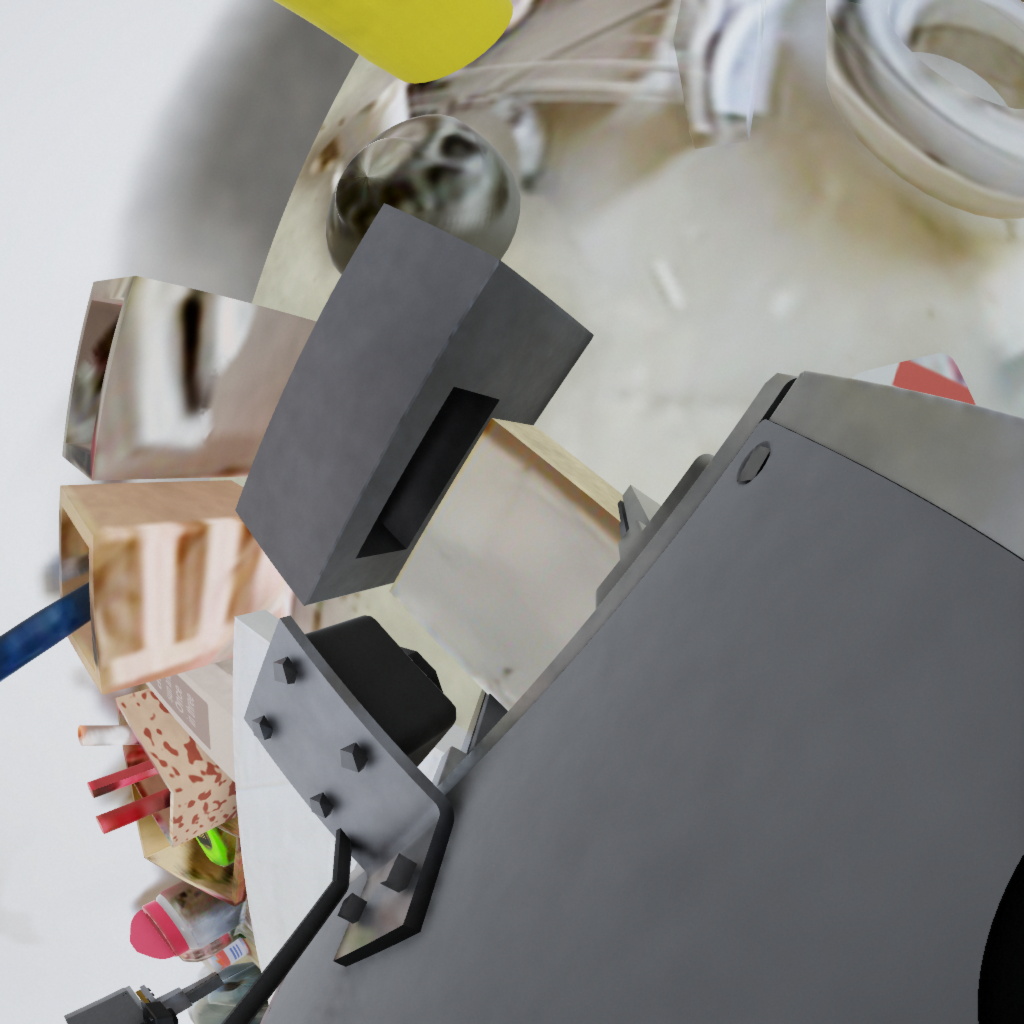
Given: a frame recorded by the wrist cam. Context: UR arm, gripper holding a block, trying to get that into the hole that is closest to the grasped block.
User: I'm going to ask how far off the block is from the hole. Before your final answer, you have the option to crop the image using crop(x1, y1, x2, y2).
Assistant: crop(290, 250, 710, 670)
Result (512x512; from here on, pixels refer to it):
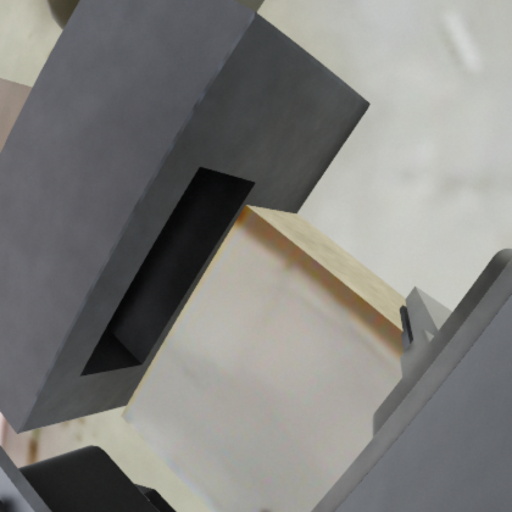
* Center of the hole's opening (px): (166, 278)
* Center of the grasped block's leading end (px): (208, 315)
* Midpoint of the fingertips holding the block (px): (345, 430)
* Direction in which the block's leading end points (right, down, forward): [-0.71, -0.62, 0.33]

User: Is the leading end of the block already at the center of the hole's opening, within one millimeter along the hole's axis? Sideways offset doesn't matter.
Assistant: No
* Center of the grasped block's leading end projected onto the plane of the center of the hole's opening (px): (166, 276)

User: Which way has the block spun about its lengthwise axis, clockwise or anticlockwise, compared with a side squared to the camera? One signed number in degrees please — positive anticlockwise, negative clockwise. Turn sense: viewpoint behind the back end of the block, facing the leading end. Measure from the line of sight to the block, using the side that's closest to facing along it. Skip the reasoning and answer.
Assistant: 25

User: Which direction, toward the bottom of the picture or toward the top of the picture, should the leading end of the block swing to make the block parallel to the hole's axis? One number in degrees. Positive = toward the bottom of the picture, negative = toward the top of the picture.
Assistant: 0

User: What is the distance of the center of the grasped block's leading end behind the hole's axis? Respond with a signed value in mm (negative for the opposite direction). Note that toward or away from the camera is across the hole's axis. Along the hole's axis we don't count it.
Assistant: -0.6

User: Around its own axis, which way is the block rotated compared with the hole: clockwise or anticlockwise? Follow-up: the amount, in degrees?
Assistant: 2 degrees anticlockwise

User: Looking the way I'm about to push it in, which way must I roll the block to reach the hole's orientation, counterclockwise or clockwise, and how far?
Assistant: Clockwise, 2°.

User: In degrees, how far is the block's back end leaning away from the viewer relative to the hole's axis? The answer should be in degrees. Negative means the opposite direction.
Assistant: -1

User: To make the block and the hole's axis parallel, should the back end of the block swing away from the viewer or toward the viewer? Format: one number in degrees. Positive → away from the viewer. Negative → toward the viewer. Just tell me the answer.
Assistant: 1
